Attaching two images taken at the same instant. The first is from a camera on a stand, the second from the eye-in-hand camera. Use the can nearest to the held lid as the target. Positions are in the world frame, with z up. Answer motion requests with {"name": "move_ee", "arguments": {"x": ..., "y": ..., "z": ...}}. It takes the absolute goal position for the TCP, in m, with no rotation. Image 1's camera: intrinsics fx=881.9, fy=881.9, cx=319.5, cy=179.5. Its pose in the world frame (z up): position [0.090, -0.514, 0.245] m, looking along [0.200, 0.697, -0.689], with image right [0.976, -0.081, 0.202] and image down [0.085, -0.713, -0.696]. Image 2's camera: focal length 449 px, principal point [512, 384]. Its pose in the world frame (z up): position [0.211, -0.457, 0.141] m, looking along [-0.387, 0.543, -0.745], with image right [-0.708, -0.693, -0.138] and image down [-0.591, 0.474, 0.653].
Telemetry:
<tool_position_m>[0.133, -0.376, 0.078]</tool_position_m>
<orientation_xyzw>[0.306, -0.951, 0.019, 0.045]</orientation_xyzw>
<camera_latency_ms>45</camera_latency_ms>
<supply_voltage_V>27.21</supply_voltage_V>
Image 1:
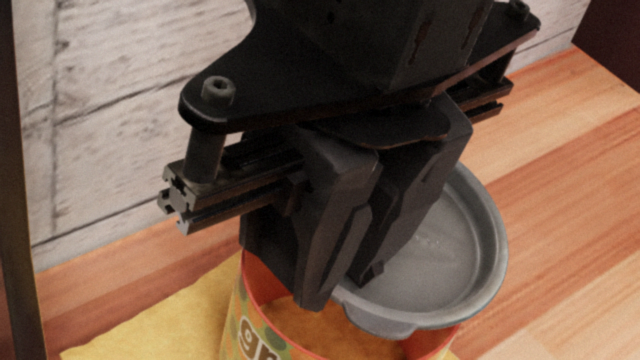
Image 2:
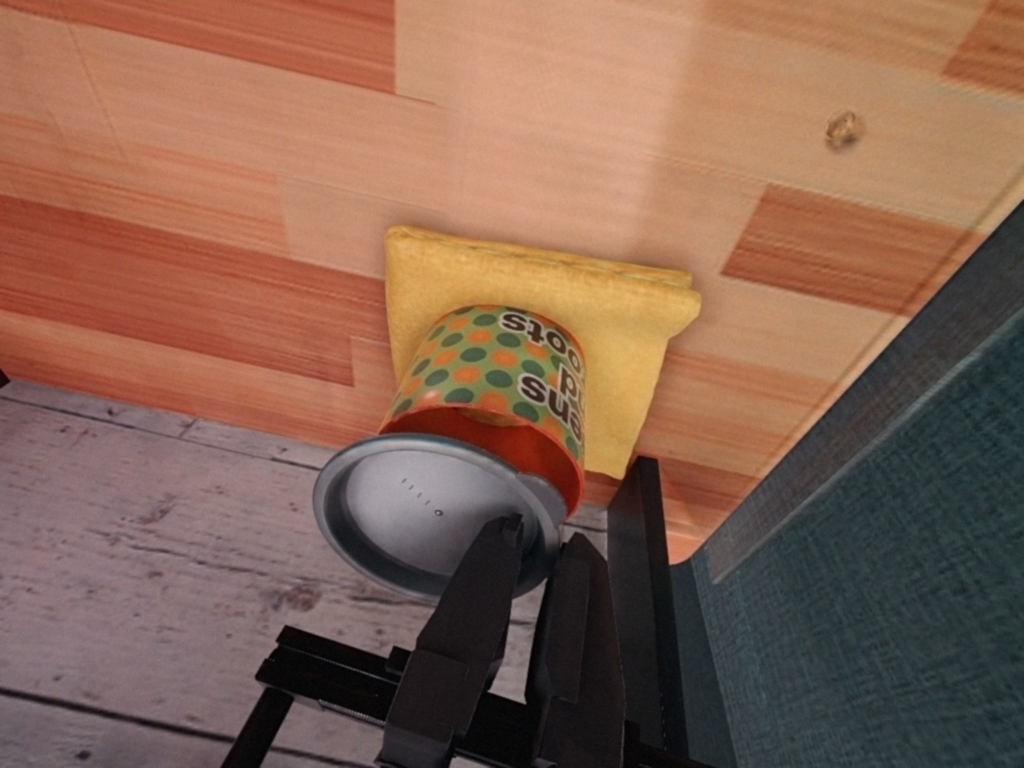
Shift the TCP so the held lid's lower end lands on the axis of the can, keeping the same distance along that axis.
{"name": "move_ee", "arguments": {"x": 0.127, "y": -0.380, "z": 0.078}}
